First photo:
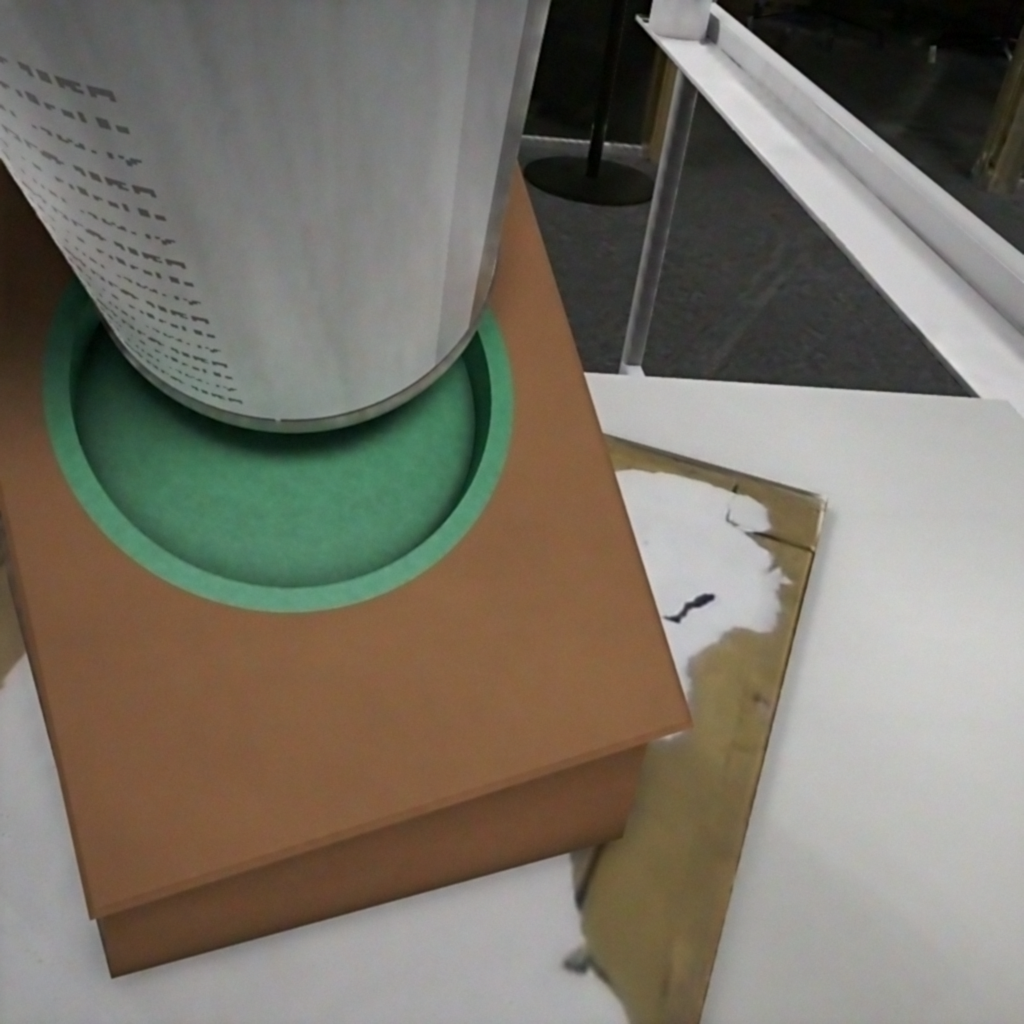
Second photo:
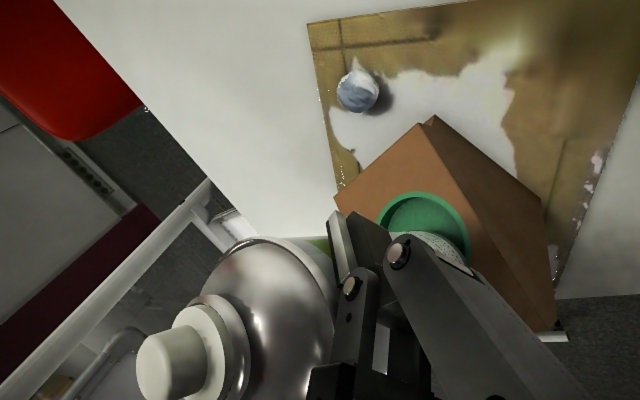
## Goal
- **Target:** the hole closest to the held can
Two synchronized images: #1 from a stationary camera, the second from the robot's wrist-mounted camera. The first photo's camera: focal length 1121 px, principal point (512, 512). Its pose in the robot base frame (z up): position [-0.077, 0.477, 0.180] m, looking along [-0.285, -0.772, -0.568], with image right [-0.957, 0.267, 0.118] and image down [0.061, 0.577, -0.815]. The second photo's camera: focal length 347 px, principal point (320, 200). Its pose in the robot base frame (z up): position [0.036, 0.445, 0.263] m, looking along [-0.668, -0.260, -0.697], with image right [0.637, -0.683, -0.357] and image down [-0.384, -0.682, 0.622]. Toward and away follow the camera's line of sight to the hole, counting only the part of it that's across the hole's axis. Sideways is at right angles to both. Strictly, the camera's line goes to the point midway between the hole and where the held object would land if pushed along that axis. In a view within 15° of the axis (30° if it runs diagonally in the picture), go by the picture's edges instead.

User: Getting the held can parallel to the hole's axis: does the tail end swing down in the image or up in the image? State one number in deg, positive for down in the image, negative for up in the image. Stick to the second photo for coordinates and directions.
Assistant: 1
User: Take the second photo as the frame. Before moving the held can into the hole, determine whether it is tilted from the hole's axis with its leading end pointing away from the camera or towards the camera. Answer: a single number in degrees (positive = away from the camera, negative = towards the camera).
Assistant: 9
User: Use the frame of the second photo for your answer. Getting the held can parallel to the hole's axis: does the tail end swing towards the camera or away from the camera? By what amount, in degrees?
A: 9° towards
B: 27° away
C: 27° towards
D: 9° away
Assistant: D
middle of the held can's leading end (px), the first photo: (295, 235)
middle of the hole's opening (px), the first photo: (290, 383)
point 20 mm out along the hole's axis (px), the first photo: (301, 336)
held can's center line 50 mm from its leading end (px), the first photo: (259, 44)
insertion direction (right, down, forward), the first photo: [-0.26, 0.24, 0.94]
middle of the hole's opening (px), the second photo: (416, 245)
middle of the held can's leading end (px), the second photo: (420, 279)
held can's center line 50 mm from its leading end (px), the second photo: (386, 290)
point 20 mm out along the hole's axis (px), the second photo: (400, 248)
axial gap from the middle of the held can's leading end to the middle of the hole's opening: 7.5 mm
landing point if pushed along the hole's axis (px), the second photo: (426, 277)
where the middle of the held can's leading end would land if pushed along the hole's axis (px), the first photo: (291, 256)
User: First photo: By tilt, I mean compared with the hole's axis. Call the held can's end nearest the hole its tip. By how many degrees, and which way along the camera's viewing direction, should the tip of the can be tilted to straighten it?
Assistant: 3° toward the camera
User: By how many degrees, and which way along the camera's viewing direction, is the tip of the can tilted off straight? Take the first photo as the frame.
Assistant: 3° away from the camera
